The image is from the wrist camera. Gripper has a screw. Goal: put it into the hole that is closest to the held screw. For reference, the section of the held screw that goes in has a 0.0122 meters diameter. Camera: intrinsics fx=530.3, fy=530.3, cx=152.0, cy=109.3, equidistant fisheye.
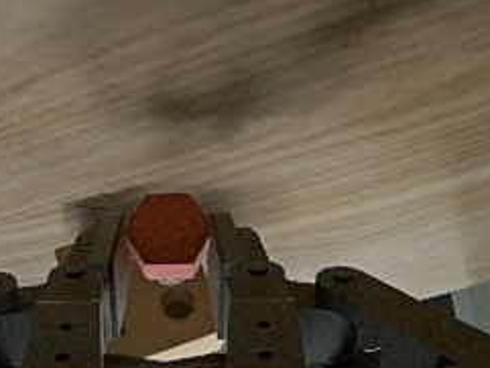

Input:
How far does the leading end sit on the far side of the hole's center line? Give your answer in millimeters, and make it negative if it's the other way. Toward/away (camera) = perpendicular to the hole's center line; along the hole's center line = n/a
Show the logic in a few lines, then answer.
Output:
Leading end at [170, 268], hole at [177, 303]
Gap along the axis ≈ 30.4 mm
Pushed straight in, it lands at [171, 294]
Its miss has a component of 8.9 px to the far side
Scale that way ≈ 2.46 px/mm
Offset = 8.9 / 2.46 = 3.6 mm
Final answer: 3.6
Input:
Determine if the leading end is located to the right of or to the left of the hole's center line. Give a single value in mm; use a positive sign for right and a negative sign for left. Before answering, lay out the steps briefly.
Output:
Leading end at [170, 268], hole at [177, 303]
Gap along the axis ≈ 30.4 mm
Pushed straight in, it lands at [171, 294]
Its miss has a component of 6.3 px left
Scale that way ≈ 2.61 px/mm
Offset = 6.3 / 2.61 = 2.4 mm
Final answer: -2.4
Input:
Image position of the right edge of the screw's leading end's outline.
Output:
[189, 268]
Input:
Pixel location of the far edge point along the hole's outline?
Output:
[177, 287]
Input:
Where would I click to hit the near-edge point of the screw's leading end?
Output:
[170, 286]
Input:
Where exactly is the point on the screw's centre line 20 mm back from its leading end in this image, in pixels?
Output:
[169, 246]
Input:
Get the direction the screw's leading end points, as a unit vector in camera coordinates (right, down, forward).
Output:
[0.05, 0.60, 0.80]
